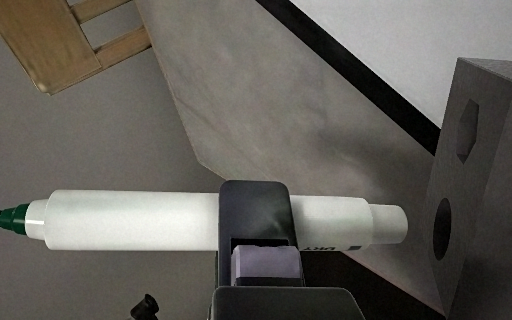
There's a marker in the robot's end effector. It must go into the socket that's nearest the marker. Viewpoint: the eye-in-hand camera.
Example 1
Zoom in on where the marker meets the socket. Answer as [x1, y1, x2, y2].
[250, 110, 460, 320]
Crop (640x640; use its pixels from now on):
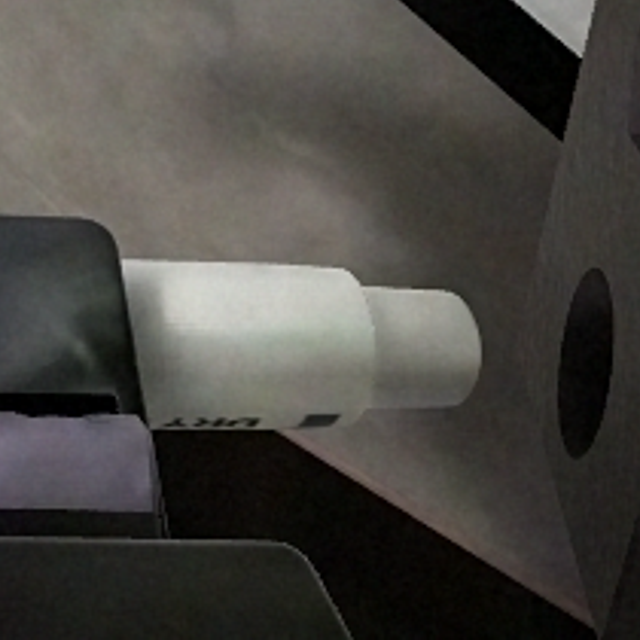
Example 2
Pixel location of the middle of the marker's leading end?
[454, 348]
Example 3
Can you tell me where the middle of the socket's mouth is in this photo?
[583, 362]
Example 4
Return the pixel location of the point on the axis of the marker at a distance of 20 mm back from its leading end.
[291, 346]
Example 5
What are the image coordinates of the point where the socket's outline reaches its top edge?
[594, 267]
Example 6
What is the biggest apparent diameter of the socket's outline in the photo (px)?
193
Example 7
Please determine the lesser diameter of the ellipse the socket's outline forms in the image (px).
53
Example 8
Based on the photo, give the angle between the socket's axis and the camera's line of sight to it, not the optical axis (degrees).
76
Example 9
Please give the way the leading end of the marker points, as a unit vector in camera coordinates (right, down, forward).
[0.99, 0.04, 0.16]
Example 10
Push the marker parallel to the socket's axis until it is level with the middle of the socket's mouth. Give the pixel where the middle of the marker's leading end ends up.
[583, 369]
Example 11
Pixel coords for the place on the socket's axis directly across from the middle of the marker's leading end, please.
[454, 341]
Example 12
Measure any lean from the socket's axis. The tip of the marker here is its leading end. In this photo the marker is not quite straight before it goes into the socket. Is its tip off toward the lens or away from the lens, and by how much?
Away from the lens, 21°
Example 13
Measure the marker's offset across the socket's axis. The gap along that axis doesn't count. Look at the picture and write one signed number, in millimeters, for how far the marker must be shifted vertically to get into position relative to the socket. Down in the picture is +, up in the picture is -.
-1 mm
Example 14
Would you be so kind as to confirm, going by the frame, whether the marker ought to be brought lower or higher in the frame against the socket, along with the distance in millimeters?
Higher, 1 mm
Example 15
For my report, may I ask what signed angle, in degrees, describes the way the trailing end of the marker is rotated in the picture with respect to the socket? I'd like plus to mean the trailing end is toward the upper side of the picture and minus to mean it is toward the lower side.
-8°
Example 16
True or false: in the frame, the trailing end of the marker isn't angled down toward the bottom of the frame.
False
